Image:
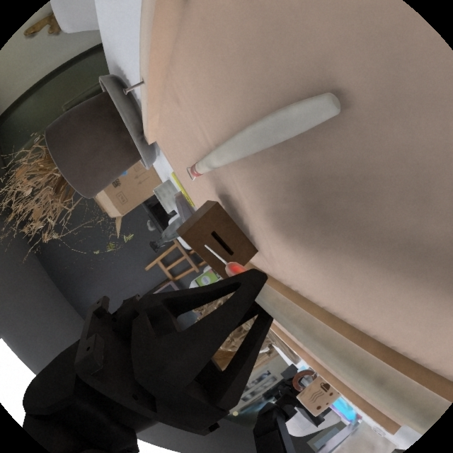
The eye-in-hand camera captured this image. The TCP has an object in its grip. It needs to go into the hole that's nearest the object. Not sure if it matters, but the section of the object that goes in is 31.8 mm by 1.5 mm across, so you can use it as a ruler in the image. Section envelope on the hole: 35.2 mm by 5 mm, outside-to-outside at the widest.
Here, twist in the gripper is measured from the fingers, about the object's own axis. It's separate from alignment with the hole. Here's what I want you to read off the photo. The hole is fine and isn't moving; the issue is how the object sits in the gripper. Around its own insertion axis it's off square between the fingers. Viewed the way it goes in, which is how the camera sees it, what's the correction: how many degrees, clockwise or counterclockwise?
17.2 degrees clockwise

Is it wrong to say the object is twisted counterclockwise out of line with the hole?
No

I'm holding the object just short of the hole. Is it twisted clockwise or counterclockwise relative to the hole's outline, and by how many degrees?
Counterclockwise, 6.0 degrees.

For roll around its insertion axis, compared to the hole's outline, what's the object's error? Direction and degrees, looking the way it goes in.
Counterclockwise 6.0°

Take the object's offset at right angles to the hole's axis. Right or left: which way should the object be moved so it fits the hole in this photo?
right

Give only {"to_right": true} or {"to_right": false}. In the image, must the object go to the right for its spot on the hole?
{"to_right": true}

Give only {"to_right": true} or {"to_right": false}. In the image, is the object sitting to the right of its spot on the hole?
{"to_right": false}

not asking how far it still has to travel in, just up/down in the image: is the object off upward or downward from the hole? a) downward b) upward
a

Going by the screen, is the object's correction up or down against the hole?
The correction is up on the screen.

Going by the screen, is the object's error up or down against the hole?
The error is down on the screen.
